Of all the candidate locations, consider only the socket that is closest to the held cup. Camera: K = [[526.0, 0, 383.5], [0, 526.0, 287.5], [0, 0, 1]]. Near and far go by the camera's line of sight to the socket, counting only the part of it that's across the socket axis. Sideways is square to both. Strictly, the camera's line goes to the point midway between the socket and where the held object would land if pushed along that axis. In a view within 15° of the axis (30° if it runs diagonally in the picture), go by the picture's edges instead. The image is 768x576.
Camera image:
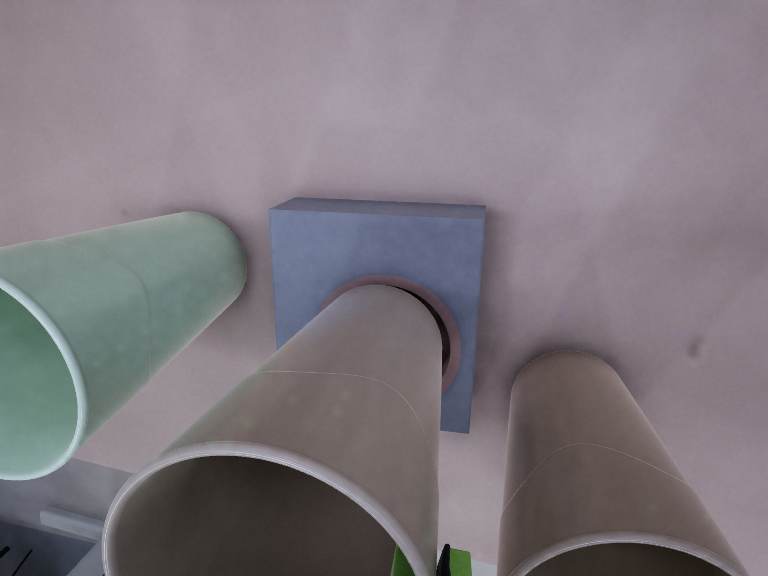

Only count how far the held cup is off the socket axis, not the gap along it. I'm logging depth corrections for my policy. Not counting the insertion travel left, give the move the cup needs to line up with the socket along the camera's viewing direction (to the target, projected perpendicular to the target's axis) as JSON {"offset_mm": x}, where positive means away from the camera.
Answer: {"offset_mm": 3}
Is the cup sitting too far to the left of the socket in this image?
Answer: Yes
